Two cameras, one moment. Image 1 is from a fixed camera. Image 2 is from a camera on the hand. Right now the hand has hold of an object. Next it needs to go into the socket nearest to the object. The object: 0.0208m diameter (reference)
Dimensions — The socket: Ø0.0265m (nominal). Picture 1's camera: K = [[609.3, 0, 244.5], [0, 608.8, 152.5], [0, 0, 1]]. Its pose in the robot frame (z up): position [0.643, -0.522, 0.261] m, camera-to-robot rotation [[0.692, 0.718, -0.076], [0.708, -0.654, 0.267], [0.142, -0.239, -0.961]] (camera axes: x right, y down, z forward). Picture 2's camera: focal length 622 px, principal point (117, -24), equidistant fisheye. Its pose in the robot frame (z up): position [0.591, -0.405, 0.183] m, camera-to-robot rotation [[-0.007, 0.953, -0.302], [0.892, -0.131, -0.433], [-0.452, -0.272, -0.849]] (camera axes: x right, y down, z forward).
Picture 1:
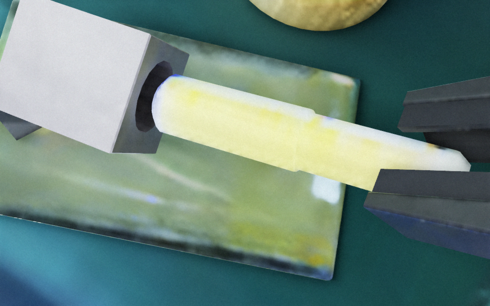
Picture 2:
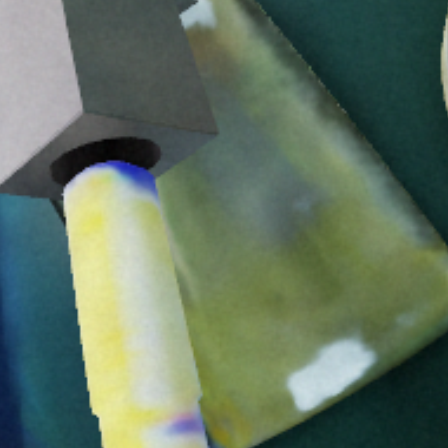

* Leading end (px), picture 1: (163, 101)
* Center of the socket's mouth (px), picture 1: (154, 97)
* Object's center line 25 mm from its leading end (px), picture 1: (226, 119)
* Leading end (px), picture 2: (107, 178)
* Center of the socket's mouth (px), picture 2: (105, 164)
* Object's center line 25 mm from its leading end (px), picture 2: (124, 277)
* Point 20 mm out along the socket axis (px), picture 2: (123, 244)
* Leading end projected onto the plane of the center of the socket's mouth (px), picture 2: (105, 165)
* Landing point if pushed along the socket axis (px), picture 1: (154, 98)
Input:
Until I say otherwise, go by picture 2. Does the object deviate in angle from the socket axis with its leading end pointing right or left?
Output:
Right
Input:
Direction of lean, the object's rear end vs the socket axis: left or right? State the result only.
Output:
Left
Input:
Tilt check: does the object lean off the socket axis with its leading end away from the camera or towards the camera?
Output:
Away
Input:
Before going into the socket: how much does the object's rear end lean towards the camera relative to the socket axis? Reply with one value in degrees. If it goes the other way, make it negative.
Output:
8
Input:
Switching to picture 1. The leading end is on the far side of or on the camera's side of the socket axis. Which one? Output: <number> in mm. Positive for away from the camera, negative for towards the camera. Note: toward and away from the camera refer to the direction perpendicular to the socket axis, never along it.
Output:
0
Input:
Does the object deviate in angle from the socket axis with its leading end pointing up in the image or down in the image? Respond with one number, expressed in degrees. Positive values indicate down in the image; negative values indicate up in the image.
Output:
4
